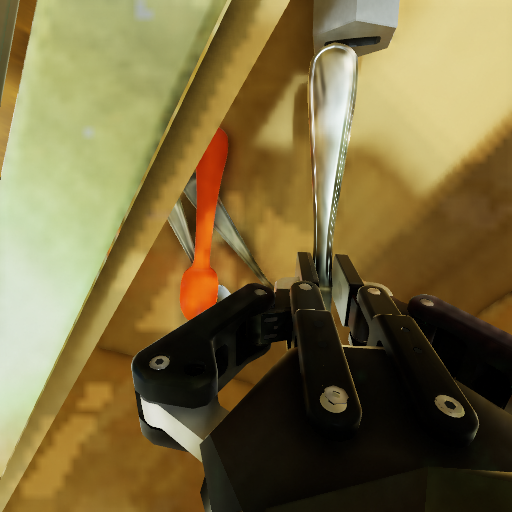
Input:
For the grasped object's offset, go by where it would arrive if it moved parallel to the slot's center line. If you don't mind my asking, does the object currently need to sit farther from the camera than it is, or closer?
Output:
farther
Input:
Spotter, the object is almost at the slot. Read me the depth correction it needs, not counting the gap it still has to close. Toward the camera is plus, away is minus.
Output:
-7.5 mm
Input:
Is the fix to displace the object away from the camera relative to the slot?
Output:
Yes
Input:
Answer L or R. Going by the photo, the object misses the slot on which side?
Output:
L
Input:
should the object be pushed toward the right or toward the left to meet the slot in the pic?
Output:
toward the right
